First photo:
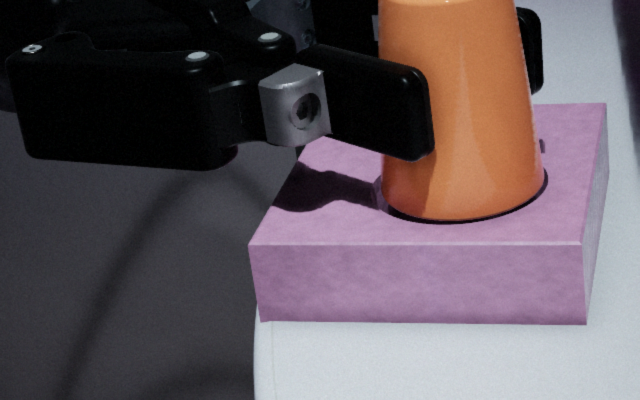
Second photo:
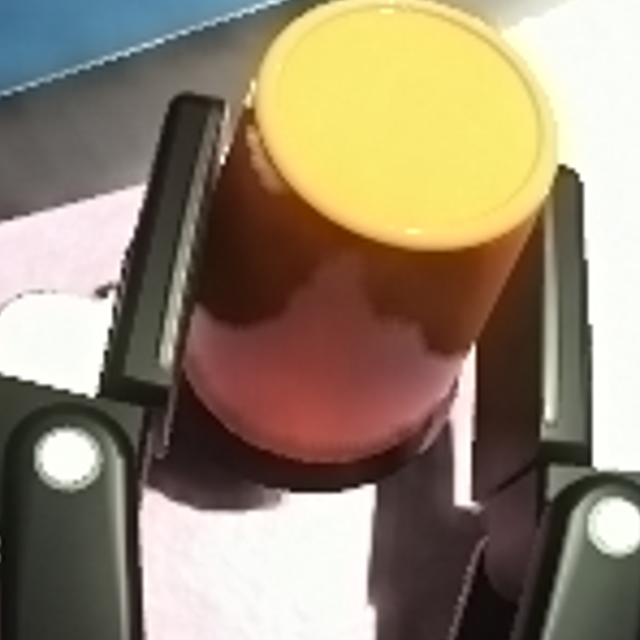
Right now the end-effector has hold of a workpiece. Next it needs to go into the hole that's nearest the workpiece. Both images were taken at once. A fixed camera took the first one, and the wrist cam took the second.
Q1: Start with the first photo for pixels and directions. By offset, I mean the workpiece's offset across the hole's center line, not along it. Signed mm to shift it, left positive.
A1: 1 mm
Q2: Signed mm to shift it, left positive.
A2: 1 mm
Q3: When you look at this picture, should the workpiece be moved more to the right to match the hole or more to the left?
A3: left
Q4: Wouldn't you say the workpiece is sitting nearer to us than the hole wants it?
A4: Yes
